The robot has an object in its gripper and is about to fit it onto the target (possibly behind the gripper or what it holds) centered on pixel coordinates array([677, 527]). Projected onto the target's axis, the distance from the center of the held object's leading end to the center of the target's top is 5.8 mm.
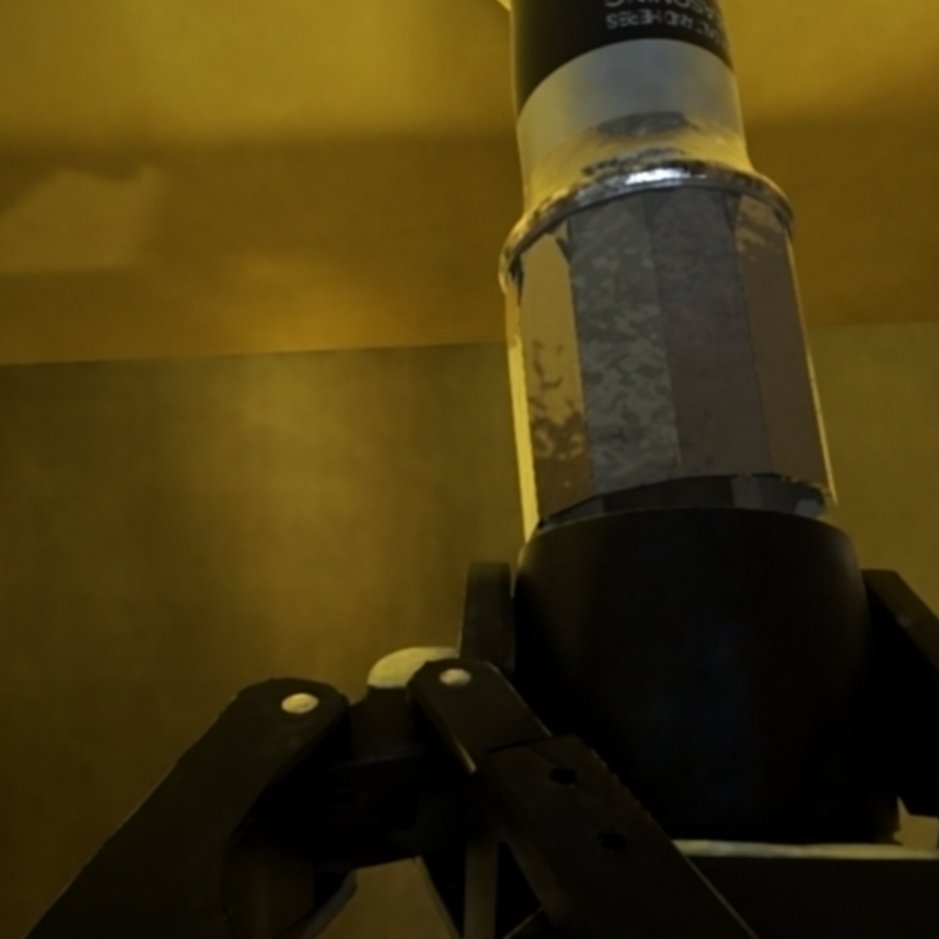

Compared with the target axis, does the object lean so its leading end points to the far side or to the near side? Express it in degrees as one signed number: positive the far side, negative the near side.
-0.2
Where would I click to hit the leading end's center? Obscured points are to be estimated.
x=681, y=551
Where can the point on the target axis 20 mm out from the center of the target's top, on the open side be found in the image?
x=693, y=646
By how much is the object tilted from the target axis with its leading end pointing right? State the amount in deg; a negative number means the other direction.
5.6
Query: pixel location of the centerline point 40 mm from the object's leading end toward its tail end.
x=688, y=812
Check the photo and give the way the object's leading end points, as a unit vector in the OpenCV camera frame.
[0.02, -0.97, 0.23]
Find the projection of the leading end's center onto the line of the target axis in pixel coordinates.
x=682, y=561
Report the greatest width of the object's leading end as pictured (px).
336 px
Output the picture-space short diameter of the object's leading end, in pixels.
82 px
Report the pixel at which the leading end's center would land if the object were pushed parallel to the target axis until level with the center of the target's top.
x=676, y=516
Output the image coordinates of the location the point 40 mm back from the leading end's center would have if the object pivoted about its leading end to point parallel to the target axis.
x=715, y=811
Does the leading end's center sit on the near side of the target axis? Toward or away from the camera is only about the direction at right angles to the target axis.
yes
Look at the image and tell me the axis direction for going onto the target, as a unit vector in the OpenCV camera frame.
[-0.07, -0.96, 0.26]
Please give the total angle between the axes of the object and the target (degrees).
5.6°
